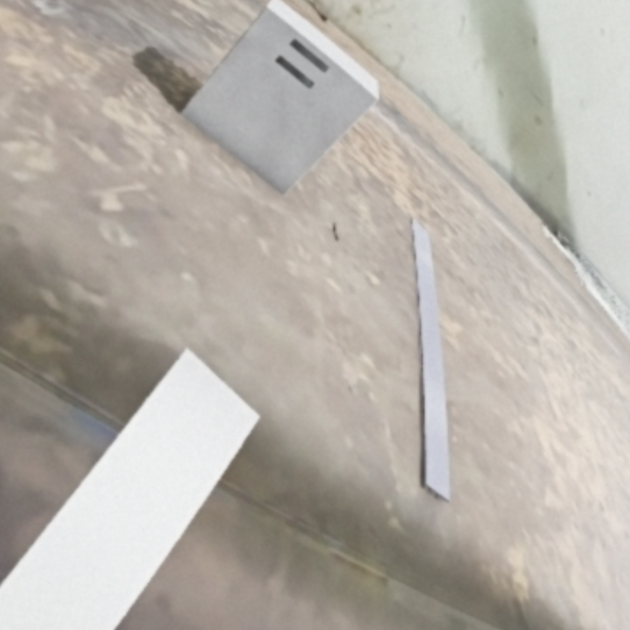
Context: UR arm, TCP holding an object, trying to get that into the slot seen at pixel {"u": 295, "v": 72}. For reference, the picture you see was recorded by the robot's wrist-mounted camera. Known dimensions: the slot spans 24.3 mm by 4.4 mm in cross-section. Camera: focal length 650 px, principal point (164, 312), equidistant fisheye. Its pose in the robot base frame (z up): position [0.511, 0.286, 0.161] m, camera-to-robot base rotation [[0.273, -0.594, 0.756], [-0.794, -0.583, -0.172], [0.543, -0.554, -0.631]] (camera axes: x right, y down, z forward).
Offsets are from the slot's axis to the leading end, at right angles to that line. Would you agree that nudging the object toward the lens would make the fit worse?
Yes

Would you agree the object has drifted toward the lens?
Yes

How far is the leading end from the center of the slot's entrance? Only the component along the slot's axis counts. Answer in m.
Hard to tell from this far: probably 0.2380 to 0.2750 m. A closer look would help.
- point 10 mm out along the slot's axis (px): (293, 77)

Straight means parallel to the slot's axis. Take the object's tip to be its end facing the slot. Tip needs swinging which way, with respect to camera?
Away from the camera.

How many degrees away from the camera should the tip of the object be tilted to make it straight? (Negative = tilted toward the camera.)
15°
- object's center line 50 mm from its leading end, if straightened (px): (152, 600)

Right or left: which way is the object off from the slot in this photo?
It's off to the right.
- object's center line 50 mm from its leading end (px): (75, 586)
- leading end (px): (223, 383)

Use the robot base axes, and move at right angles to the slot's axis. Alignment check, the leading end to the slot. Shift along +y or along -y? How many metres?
+y, 0.0035 m

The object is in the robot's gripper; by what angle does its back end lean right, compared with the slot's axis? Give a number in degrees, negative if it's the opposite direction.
-15

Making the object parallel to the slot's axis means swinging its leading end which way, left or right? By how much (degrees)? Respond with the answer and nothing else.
left, 15°

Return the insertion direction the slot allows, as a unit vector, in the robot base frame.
[1.00, 0.00, 0.00]

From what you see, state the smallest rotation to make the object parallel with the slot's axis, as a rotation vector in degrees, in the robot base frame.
[0, 19, 8]

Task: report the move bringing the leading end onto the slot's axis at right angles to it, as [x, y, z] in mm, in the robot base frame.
[0.0, 3.5, -13.9]
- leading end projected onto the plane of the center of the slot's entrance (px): (316, 58)
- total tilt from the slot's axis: 20°
